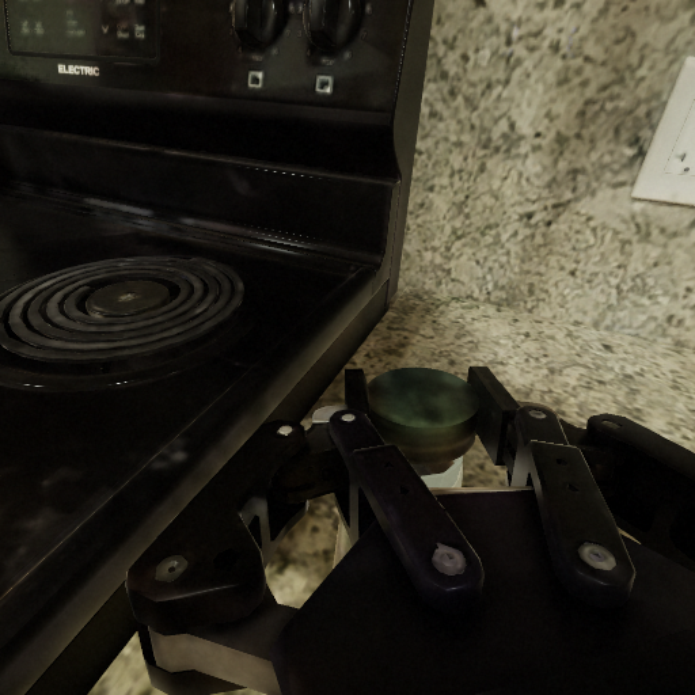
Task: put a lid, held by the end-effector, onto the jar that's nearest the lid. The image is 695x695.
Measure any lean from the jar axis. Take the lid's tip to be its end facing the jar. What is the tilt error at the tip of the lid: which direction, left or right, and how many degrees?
Right, 6°

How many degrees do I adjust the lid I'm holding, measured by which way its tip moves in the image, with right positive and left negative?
-6°

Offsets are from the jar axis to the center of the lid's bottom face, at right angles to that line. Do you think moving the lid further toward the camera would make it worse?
No

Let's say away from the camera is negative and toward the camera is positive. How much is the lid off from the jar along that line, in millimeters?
-2.1 mm

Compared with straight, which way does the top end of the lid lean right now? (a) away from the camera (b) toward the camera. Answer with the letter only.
a

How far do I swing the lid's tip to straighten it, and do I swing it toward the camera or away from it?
8°, away from the camera
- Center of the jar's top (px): (414, 439)
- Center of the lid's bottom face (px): (417, 427)
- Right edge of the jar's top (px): (464, 451)
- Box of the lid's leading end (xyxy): [362, 397, 475, 465]
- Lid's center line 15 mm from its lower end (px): (420, 394)
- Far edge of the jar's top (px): (421, 408)
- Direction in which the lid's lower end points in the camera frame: [0.01, 0.91, 0.41]
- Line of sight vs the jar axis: 46°
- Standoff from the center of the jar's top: 4.7 mm
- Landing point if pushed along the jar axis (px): (416, 435)
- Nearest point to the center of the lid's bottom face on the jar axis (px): (416, 430)
